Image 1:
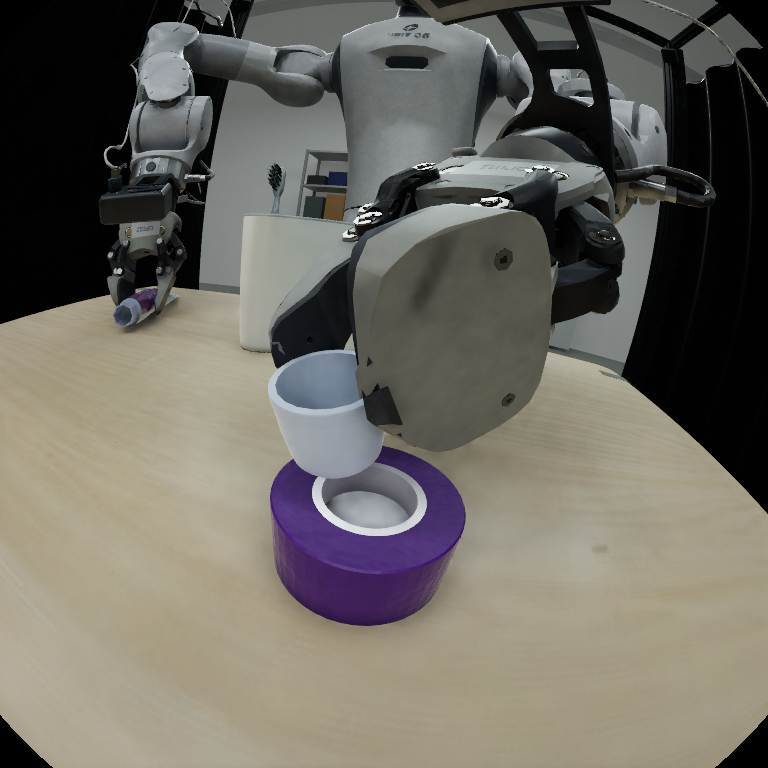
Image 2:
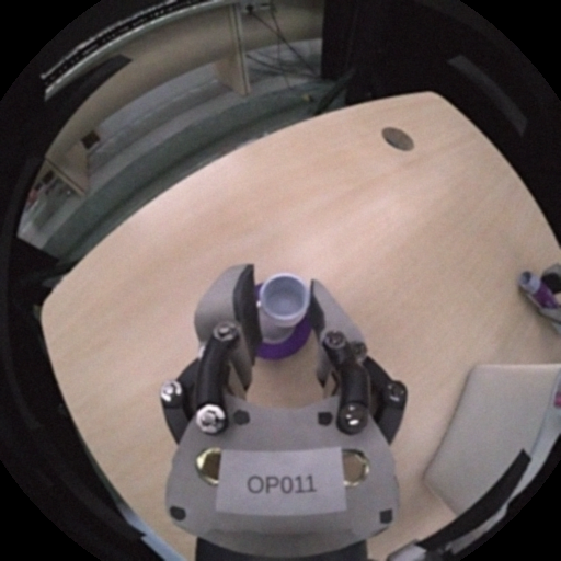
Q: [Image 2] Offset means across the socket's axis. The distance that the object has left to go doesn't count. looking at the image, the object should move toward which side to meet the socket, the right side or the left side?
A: the left side
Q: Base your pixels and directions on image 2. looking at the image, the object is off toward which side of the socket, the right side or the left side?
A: the right side
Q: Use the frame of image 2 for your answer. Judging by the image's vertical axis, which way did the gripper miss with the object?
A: Up
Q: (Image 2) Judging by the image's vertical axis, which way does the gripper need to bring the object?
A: Down
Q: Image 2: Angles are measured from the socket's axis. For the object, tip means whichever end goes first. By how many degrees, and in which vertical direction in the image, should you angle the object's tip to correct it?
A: 15° up
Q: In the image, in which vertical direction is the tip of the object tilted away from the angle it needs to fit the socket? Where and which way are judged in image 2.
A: Down
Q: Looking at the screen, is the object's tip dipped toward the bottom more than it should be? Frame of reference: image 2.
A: Yes
